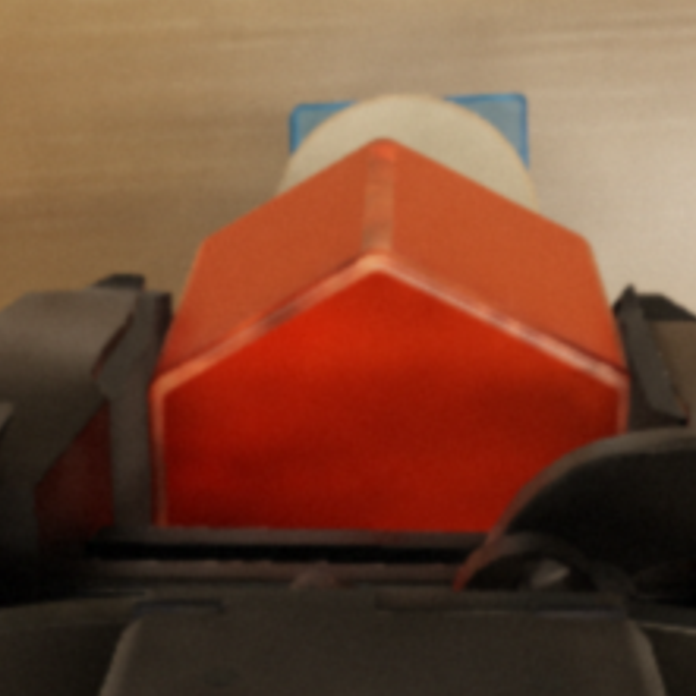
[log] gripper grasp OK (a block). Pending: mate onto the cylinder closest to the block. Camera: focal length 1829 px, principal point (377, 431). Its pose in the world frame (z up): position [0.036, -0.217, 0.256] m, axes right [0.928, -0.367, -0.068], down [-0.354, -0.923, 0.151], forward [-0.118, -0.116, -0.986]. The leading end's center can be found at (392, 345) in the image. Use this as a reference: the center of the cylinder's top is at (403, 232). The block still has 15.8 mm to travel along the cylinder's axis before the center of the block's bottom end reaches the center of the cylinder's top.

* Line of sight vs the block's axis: 19 deg
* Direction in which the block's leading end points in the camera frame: [0.03, -0.37, 0.93]
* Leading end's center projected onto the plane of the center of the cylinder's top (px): (401, 330)
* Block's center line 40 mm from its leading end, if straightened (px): (361, 399)
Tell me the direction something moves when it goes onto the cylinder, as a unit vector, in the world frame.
[0.00, 0.00, -1.00]
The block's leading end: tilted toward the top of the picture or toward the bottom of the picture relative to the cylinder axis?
Up
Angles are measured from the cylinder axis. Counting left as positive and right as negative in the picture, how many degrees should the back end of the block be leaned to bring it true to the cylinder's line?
2°
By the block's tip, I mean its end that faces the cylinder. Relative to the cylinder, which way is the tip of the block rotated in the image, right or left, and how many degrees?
Left, 2 degrees
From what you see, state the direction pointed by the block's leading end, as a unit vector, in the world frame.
[0.05, 0.23, -0.97]
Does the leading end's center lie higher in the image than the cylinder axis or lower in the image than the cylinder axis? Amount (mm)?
Lower, 10.4 mm
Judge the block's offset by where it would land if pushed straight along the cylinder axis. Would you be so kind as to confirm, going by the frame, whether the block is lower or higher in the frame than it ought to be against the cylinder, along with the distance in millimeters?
Lower, 10.4 mm
